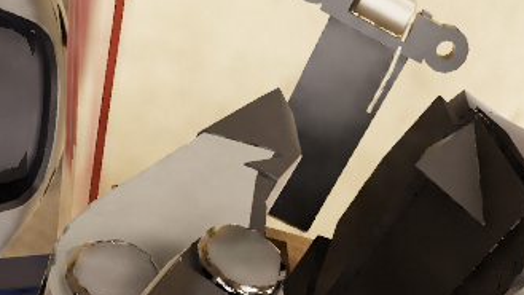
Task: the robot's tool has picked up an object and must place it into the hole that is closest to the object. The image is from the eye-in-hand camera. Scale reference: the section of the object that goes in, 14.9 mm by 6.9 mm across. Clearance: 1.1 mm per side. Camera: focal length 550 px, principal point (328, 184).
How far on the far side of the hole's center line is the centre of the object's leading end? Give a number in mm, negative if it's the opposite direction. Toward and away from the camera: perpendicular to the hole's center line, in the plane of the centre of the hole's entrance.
0.1

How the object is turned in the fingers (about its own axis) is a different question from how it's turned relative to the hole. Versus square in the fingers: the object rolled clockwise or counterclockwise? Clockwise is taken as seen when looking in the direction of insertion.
clockwise

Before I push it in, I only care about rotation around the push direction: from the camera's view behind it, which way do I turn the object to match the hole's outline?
Counterclockwise

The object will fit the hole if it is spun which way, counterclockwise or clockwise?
counterclockwise

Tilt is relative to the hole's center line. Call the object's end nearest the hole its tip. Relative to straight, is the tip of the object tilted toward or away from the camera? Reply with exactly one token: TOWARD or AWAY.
TOWARD

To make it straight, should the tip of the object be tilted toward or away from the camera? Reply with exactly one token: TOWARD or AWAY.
AWAY
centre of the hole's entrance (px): (251, 246)
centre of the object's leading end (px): (273, 213)
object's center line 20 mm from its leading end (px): (317, 131)
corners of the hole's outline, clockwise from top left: (213, 222), (286, 241), (290, 271), (213, 252)
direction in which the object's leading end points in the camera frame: [-0.45, 0.78, 0.43]
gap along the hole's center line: 10.2 mm
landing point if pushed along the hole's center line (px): (253, 247)
